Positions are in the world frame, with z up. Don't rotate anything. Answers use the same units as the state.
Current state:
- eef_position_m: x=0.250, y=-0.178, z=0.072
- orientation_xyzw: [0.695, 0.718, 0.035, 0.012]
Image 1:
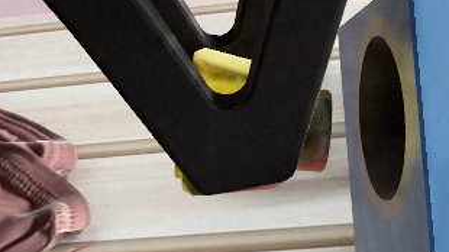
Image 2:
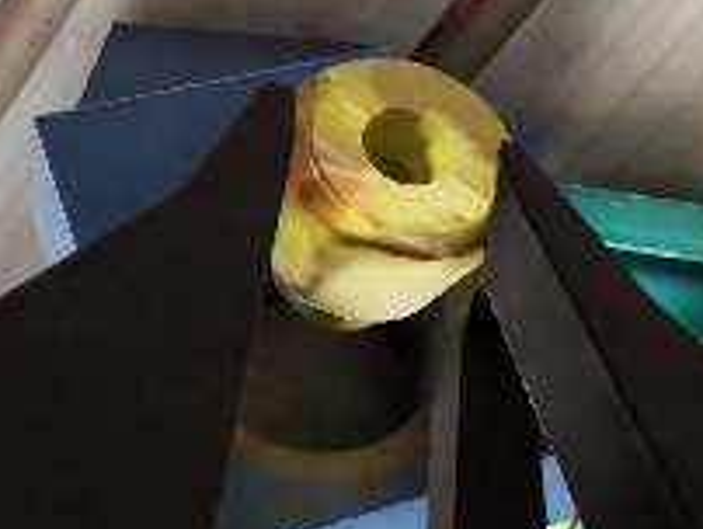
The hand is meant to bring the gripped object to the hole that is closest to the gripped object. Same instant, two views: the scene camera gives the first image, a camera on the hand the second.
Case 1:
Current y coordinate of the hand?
-0.178 m
